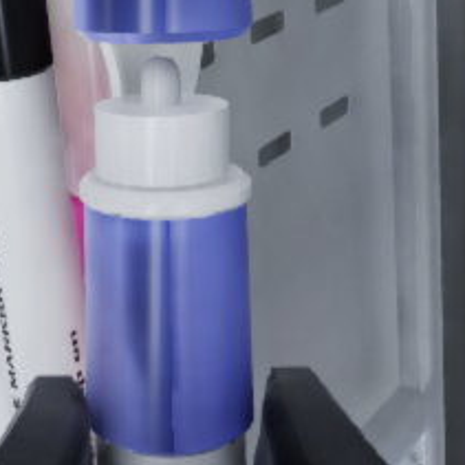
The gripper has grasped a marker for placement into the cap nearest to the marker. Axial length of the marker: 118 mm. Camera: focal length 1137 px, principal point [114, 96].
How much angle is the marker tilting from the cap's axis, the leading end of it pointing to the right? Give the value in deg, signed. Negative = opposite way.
0.1
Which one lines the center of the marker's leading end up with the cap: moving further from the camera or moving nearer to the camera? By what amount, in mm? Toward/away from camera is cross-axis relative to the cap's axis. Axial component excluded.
Can't tell exactly from this view: probably between 9 mm nearer and 2 mm further. I'd look again from closer, or from another side.
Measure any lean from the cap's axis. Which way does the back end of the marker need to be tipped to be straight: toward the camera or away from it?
The back end needs to be tipped toward the camera.
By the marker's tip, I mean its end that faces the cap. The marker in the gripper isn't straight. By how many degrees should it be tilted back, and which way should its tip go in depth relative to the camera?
2.0°, tip away from the camera
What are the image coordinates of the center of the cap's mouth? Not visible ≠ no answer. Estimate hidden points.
[163, 36]
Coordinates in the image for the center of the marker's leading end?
[159, 55]
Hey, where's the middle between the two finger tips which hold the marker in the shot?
[172, 444]
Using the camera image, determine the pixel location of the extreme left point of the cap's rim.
[88, 38]
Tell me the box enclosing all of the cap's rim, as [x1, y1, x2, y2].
[88, 30, 238, 43]
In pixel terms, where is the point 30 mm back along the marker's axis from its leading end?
[166, 342]
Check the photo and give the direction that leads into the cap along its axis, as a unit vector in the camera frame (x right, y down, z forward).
[-0.03, -0.99, -0.14]
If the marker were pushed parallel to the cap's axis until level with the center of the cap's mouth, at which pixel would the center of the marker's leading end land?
[159, 35]
